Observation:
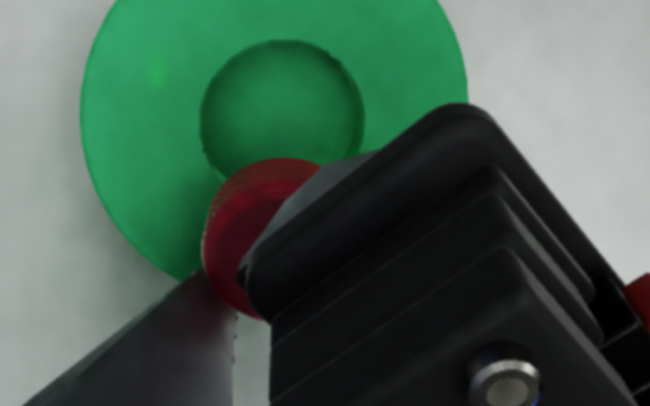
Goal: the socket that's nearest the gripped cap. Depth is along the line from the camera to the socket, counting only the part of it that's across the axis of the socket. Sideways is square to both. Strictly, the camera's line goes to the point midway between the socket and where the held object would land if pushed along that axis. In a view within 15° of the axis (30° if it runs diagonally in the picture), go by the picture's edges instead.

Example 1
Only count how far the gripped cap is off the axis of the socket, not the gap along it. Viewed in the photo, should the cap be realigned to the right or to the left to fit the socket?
Right

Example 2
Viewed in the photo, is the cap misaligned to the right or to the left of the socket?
Left

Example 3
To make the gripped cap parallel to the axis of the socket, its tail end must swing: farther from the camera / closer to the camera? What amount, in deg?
4 degrees closer

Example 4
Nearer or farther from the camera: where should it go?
nearer

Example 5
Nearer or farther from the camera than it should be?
farther

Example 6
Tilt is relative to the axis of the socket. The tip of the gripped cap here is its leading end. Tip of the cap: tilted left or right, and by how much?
Right by 14°

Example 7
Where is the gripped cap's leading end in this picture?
(284, 228)

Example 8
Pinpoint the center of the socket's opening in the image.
(283, 124)

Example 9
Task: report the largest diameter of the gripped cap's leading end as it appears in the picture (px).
156

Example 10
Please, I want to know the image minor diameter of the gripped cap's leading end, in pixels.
135

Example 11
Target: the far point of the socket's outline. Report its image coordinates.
(321, 193)

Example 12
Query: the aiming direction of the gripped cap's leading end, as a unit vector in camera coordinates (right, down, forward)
[0.00, -0.46, 0.89]

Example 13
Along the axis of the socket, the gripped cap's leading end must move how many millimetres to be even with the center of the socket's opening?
Unclear when looking along the axis: roughly 1 to 17 mm. A side view would help.

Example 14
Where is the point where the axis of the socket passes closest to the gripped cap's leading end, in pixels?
(289, 132)

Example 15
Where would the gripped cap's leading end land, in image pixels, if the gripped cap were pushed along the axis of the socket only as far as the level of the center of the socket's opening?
(279, 216)
